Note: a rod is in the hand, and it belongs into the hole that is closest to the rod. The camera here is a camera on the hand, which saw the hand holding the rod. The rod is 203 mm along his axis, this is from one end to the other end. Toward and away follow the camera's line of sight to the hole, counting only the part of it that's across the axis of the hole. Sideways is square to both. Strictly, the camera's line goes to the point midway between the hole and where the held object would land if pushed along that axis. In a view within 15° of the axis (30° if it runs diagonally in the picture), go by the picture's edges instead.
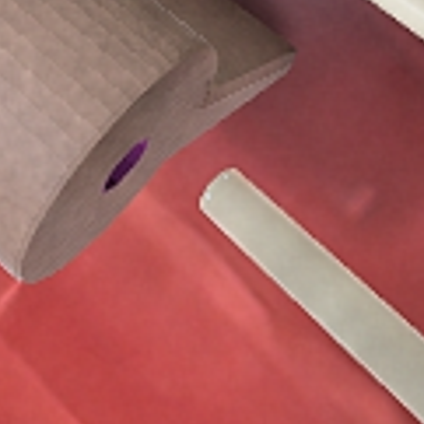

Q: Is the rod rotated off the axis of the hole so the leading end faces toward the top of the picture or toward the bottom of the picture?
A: Up
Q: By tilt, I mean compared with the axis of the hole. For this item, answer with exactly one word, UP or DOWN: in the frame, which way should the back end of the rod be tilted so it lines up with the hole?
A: UP
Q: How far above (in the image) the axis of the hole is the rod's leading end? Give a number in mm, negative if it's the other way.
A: 4
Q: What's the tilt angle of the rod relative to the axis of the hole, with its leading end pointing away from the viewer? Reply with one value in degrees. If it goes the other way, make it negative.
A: 15
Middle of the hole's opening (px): [125, 165]
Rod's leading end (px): [218, 189]
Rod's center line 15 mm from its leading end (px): [341, 303]
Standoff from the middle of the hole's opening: 9 mm
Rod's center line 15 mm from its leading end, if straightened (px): [349, 300]
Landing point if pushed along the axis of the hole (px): [149, 131]
